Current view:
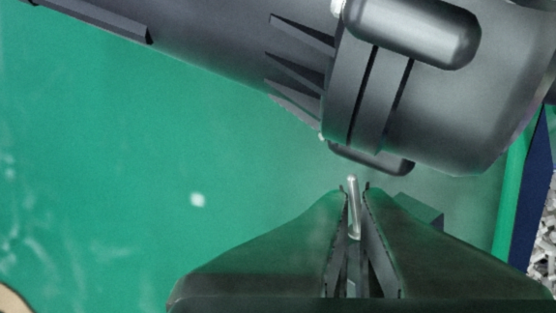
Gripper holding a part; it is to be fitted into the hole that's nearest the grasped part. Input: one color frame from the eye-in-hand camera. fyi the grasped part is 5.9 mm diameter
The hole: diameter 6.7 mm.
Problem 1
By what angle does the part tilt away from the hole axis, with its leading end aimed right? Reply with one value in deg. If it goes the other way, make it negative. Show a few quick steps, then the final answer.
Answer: Leading end at [360, 235]
20 mm back along its center line: [351, 173]
If it were straight, that would be at [356, 171]
The difference has a component of 5.0 px left
At about 4.17 px/mm, that's 5.0 / 4.17 = 1.2 mm
Its tail end leans asin(1.2 / 20) = 3° that way, so its leading end points right
So: 3
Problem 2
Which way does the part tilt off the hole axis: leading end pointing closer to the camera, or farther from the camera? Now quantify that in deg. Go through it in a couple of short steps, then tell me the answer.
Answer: If it were straight, the part would be seen about 49° from end-on
It's seen about 48° from end-on
Its tail end leans 49 - 48 = 1° closer to the camera, so its leading end points farther from the camera
So: 1° farther
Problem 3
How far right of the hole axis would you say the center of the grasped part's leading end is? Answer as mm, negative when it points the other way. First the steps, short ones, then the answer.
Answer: Leading end at [360, 235], hole at [359, 250]
Gap along the axis ≈ 3.8 mm
Pushed straight in, it lands at [360, 246]
Its miss has a component of 1.1 px right
Scale that way ≈ 3.86 px/mm
Offset = 1.1 / 3.86 = 0.3 mm
So: 0.3
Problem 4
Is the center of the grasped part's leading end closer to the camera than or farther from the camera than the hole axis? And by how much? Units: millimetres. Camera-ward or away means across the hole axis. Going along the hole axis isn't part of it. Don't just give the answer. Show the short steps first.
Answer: Leading end at [360, 235], hole at [359, 250]
Gap along the axis ≈ 3.8 mm
Pushed straight in, it lands at [360, 246]
Its miss has a component of 4.2 px farther from the camera
Scale that way ≈ 2.64 px/mm
Offset = 4.2 / 2.64 = 1.6 mm
So: 1.6 mm farther
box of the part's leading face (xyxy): [348, 227, 371, 243]
